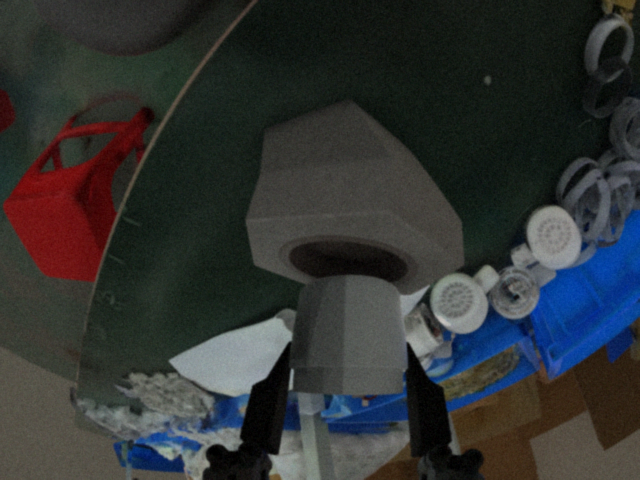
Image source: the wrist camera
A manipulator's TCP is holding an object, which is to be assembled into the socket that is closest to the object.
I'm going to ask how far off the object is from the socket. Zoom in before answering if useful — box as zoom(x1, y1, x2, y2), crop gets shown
zoom(190, 180, 450, 440)
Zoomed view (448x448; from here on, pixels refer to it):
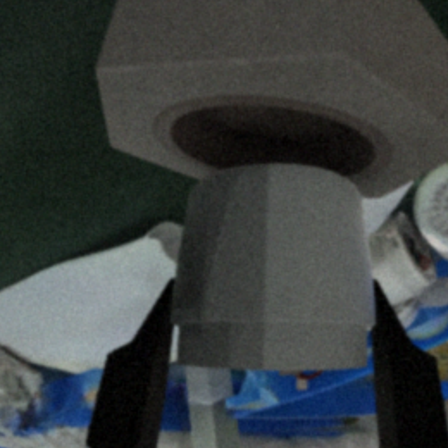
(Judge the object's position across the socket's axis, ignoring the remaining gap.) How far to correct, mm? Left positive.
2.5 mm
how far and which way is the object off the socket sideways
2.5 mm right
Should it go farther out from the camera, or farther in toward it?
Farther in toward the camera, 22.3 mm.
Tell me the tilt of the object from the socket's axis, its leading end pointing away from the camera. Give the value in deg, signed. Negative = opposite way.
4
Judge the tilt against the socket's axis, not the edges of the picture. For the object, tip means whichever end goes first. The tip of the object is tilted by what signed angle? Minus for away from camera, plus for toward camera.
-4°
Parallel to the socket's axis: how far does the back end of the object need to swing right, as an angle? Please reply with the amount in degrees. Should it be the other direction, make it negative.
-6
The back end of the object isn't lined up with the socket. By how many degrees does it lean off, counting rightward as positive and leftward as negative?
+6°
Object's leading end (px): (275, 191)
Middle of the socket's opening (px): (271, 150)
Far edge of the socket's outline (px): (268, 179)
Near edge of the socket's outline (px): (275, 106)
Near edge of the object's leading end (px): (279, 160)
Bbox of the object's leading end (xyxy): [194, 160, 355, 214]
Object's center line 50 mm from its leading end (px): (272, 350)
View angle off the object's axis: 70°
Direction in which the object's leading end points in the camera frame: [0.05, -0.87, 0.49]
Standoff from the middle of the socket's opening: 5.6 mm
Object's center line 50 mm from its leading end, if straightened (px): (253, 348)
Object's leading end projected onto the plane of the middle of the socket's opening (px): (277, 174)
